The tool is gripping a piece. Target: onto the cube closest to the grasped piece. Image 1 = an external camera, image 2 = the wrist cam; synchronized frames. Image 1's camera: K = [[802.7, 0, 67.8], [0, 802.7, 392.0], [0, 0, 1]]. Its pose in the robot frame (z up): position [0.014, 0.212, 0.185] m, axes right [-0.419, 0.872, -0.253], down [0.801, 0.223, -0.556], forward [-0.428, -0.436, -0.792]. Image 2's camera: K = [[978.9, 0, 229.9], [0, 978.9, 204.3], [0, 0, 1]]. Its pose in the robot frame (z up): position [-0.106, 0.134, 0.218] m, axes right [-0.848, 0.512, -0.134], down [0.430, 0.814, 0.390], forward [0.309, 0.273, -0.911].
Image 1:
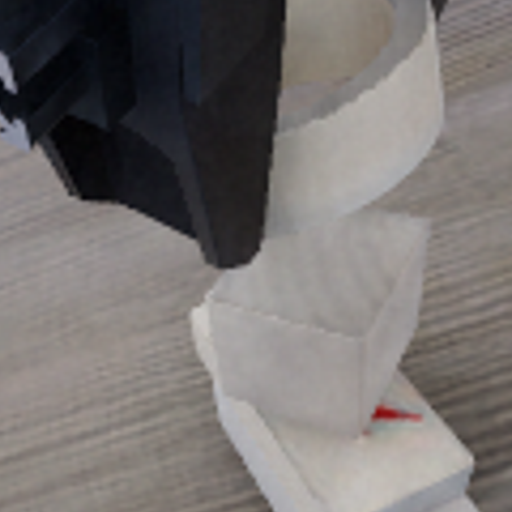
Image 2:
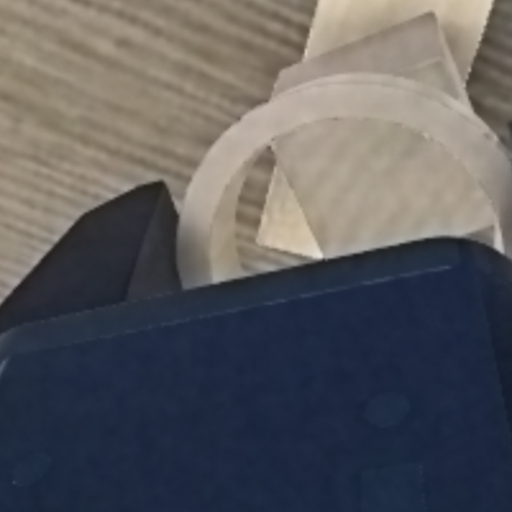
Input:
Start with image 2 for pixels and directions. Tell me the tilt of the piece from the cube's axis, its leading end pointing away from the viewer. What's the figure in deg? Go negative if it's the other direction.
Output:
12
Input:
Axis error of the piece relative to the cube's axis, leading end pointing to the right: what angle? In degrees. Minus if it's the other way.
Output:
3
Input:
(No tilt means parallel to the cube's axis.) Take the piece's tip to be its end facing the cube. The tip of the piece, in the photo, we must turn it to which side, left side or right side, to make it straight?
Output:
left
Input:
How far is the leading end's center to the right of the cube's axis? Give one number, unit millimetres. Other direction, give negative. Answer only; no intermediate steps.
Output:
-3
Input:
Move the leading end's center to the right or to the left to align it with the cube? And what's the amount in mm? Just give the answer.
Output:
3 mm right
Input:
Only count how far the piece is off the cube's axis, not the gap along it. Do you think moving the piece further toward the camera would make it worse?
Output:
Yes
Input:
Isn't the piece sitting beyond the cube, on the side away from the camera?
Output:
No
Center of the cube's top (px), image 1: (316, 258)
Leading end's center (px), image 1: (290, 146)
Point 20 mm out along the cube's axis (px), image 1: (315, 168)
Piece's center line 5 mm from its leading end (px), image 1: (282, 117)
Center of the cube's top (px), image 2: (384, 173)
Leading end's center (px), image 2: (361, 233)
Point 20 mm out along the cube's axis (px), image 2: (386, 227)
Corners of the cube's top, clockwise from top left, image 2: (258, 123), (447, 51), (510, 222), (329, 281)
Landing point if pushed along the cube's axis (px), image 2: (363, 163)
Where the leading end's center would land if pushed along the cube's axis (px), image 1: (295, 264)
